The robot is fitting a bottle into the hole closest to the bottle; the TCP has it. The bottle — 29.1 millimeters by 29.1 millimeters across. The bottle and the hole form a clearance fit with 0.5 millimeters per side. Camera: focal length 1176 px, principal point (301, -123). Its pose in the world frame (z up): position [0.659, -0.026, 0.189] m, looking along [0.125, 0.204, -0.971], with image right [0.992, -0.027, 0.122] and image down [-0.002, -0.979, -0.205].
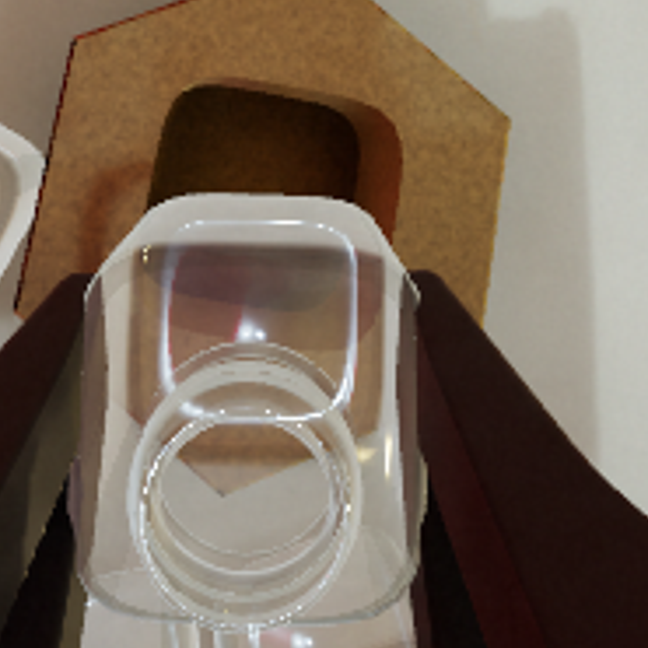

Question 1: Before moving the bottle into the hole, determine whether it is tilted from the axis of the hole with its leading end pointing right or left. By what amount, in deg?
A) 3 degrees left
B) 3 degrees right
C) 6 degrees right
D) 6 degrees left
C
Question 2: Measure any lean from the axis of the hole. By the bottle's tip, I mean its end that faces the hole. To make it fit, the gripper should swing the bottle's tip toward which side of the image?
Left
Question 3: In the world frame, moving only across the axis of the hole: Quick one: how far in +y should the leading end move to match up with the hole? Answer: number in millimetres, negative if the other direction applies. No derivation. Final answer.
12
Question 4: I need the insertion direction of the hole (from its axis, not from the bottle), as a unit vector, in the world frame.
[0.00, 0.00, -1.00]
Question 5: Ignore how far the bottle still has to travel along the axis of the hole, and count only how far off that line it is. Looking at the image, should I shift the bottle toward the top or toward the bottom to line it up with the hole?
Shift it toward the top of the image.
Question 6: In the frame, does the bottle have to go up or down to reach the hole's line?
It has to go up in the frame.
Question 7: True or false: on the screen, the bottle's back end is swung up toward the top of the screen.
False
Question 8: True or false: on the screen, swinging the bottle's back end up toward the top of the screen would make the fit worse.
False
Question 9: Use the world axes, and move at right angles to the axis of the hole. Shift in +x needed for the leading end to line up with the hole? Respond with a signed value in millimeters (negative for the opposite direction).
2
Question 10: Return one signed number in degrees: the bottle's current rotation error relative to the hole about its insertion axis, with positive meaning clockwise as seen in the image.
-9
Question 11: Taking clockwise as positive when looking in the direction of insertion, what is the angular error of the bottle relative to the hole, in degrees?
-9°
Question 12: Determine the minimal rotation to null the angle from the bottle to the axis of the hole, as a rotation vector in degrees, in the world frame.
[-3, 6, 0]
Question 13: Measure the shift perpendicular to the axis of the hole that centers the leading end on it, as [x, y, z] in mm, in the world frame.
[2.5, 11.8, 0.0]
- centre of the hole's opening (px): (272, 211)
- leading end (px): (257, 322)
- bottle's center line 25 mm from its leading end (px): (253, 379)
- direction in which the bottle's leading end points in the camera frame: [-0.02, 0.16, 0.99]
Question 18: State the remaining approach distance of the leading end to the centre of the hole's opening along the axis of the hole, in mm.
Unclear from nearly end-on: roughly 2 to 18 mm. A look from the side would settle it.
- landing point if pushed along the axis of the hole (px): (253, 315)
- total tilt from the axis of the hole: 6 degrees
